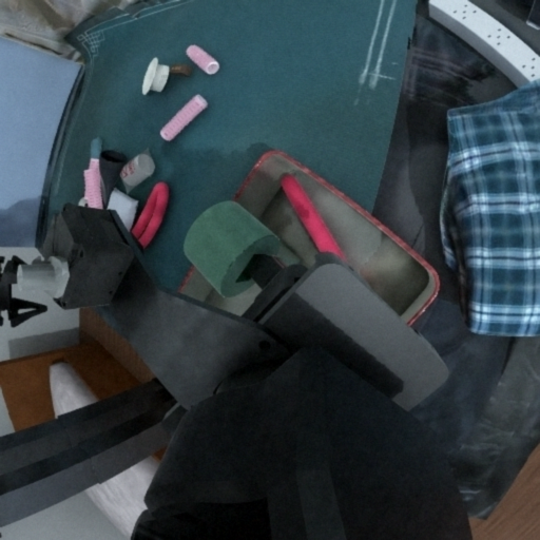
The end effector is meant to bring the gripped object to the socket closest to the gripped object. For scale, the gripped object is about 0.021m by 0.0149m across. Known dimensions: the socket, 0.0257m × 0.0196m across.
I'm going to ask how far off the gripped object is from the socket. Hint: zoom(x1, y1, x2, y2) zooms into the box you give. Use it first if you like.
zoom(220, 190, 330, 300)
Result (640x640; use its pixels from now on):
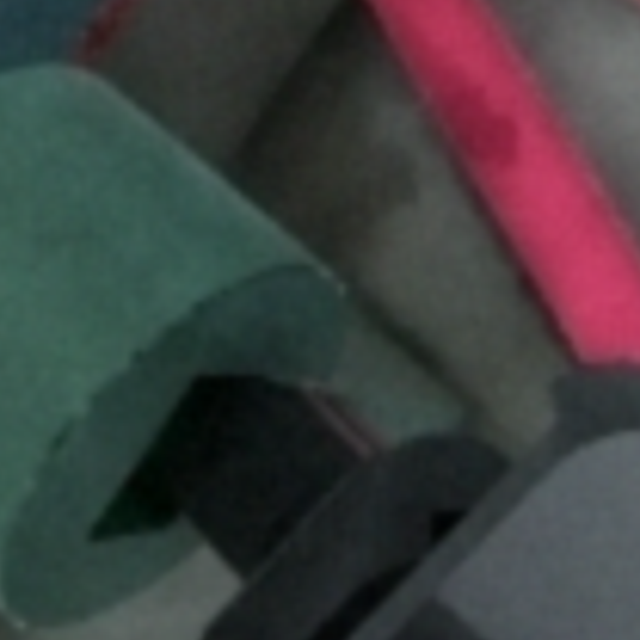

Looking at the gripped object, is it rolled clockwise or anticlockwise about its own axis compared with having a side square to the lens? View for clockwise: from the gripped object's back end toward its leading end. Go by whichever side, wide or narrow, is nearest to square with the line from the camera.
Anticlockwise

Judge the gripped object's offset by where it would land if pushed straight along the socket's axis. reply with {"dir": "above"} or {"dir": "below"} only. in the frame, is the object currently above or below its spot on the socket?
{"dir": "above"}
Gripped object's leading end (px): [230, 416]
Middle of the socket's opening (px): [182, 457]
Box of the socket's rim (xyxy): [83, 374, 278, 542]
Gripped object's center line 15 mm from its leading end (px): [309, 503]
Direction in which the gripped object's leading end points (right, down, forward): [-0.64, -0.70, 0.31]
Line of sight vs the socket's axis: 68 degrees
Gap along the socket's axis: 1.0 mm
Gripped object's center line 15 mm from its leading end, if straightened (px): [316, 496]
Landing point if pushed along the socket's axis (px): [224, 410]
